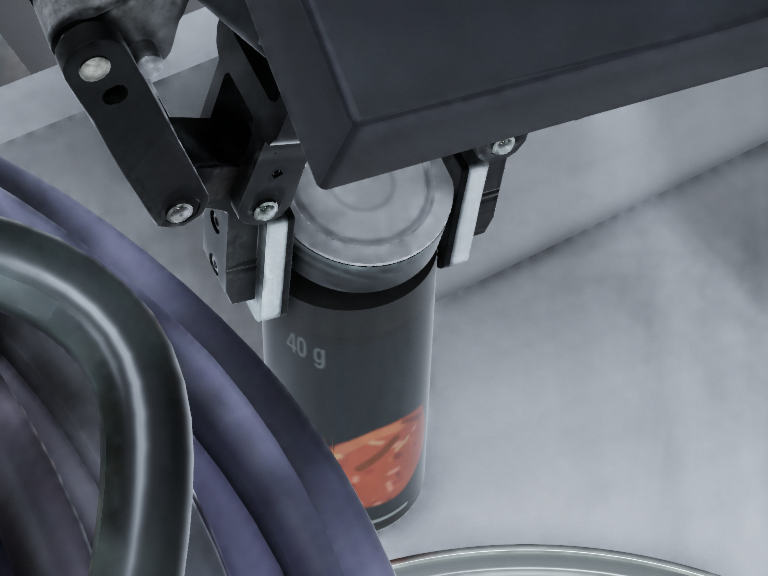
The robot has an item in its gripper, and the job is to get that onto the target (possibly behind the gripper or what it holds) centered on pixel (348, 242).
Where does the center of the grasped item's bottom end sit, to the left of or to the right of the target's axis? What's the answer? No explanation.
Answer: Right
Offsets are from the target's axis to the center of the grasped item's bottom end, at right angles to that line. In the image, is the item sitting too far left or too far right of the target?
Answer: Right
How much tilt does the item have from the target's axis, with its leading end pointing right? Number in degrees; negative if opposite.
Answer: -8
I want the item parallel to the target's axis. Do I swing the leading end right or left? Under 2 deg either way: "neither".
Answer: Right
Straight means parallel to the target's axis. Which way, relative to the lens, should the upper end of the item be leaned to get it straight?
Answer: Away from the lens
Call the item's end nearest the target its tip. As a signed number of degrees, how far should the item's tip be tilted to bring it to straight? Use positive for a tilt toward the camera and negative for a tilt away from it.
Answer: +14°
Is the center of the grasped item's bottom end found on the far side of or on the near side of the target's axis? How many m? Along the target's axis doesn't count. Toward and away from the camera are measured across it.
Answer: Far side, 0.0013 m
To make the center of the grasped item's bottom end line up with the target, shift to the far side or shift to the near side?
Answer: Near side
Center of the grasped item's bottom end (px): [352, 211]
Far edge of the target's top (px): [348, 177]
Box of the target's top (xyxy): [258, 178, 437, 310]
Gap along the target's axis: 0.0086 m
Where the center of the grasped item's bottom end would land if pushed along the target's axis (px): [352, 238]
